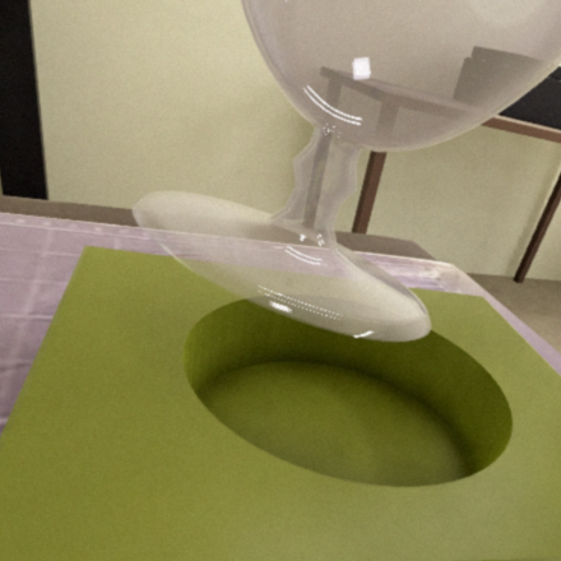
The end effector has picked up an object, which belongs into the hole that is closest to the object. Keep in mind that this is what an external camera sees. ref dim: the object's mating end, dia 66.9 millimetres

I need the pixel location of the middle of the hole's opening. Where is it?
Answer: (352, 368)
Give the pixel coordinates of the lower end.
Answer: (291, 264)
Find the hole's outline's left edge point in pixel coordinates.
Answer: (191, 329)
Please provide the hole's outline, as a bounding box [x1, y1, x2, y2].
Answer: [182, 294, 512, 486]
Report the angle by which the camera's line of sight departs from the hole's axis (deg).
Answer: 60
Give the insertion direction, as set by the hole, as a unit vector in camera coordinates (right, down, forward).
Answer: [-0.21, 0.79, 0.57]
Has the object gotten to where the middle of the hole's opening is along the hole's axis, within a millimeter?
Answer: no
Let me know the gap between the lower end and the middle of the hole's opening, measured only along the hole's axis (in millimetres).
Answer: 16
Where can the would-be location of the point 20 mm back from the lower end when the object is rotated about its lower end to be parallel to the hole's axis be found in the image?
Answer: (309, 167)
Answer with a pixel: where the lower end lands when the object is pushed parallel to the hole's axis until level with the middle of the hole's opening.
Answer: (280, 327)
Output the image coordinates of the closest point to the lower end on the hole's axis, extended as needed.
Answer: (371, 303)
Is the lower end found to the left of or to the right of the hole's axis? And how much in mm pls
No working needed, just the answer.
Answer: 18 mm left
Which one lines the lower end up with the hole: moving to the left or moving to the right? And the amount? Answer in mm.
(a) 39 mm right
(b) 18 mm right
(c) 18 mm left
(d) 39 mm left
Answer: b
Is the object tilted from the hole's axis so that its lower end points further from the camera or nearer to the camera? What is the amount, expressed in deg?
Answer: 7° nearer
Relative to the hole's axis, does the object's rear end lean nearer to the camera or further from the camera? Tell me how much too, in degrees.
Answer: 7° further
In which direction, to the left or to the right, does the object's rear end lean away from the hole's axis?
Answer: right
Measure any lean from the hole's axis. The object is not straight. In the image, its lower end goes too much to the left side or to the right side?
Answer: left
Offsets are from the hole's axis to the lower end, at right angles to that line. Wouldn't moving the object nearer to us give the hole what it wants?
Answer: Yes
